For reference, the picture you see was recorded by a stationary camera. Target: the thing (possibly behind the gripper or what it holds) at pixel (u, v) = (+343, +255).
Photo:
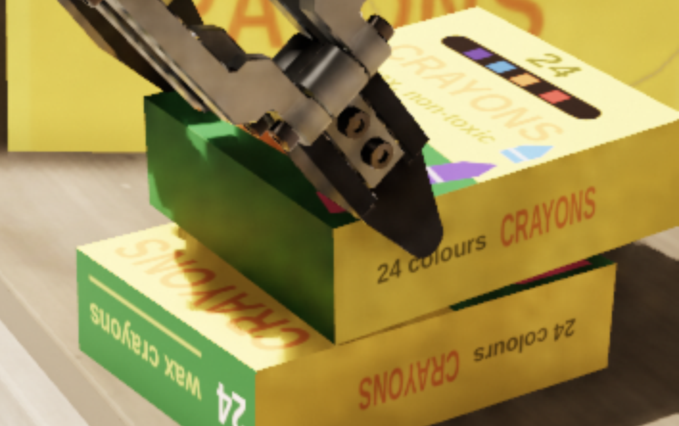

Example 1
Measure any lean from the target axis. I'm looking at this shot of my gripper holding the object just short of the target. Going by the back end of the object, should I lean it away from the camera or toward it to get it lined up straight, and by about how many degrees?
Away from the camera, 5.2°

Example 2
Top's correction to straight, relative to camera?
5.2° away from the camera.

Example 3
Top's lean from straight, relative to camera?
5.2° toward the camera.

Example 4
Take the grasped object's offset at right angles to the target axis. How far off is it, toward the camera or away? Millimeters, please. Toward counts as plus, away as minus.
-12 mm

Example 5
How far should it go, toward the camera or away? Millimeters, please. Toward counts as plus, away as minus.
+12 mm

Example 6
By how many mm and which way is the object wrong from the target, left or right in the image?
15 mm right

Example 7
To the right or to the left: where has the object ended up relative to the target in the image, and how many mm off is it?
To the right, 15 mm
